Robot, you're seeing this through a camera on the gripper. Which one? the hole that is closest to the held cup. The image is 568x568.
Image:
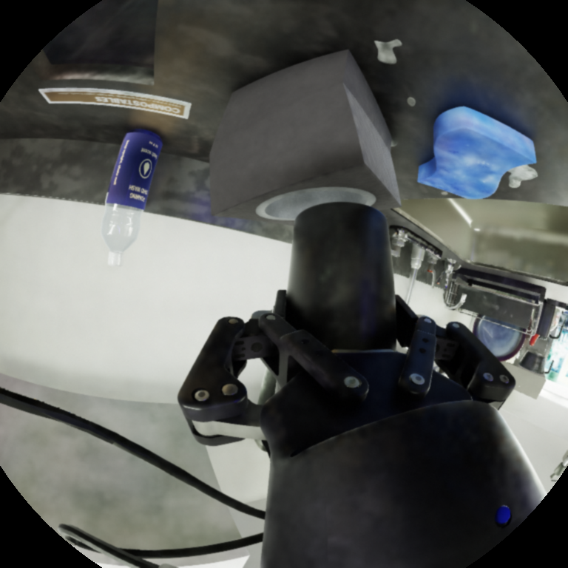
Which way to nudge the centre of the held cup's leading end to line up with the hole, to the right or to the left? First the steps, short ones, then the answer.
Leading end at (340, 221), hole at (316, 207)
Gap along the axis ≈ 11.8 mm
Pushed straight in, it lands at (338, 206)
Its miss has a component of 22.7 px to the right
Scale that way ≈ 1.35 px/mm
Offset = 22.7 / 1.35 = 16.8 mm
Answer: left
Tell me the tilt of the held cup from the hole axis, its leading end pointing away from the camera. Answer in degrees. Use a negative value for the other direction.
+14
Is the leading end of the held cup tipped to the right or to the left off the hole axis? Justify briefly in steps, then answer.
Leading end at (340, 221)
50 mm back along its center line: (340, 288)
If it were straight, that would be at (347, 288)
The difference has a component of 7.0 px to the left
At about 1.38 px/mm, that's 7.0 / 1.38 = 5.1 mm
Its rear end leans asin(5.1 / 50) = 6° that way, so its leading end points to the right
Answer: right
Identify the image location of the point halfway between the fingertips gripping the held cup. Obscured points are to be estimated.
(337, 299)
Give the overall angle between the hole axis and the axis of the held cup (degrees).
15°
